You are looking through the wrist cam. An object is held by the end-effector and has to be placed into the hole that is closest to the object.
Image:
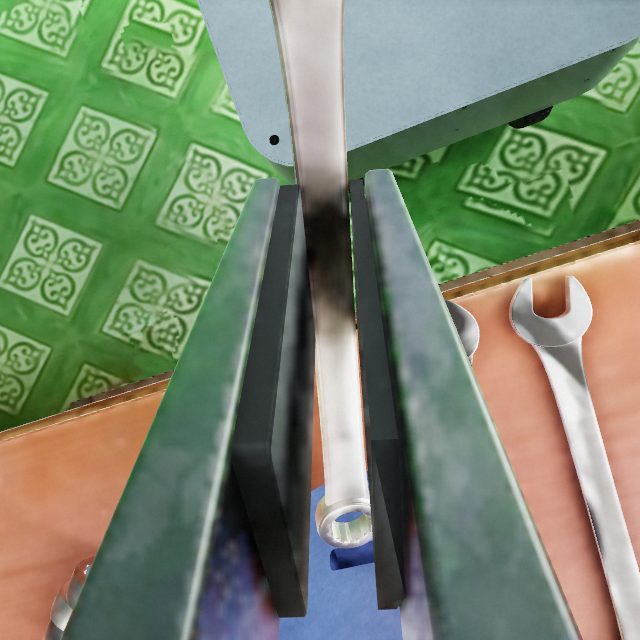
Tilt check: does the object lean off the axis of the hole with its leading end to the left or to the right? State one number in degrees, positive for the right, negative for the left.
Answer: -11
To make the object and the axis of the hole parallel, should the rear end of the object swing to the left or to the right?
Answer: left
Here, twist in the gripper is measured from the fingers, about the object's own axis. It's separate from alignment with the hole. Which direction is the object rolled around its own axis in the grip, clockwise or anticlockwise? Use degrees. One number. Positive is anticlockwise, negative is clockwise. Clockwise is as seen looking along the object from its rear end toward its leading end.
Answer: 10
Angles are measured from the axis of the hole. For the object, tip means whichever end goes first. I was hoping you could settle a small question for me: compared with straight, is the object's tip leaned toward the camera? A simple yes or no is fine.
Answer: No
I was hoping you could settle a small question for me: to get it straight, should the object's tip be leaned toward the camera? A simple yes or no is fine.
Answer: Yes
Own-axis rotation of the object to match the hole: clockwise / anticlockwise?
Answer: clockwise
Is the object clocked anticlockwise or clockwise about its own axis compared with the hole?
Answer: anticlockwise
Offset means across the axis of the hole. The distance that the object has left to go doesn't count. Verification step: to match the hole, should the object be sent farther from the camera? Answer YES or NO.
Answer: YES
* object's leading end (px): x=350, y=539
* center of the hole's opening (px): x=360, y=554
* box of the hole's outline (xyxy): [329, 537, 392, 571]
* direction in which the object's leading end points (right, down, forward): [0.09, 0.88, 0.47]
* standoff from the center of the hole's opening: 9.3 mm
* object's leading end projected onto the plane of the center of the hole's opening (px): x=362, y=567
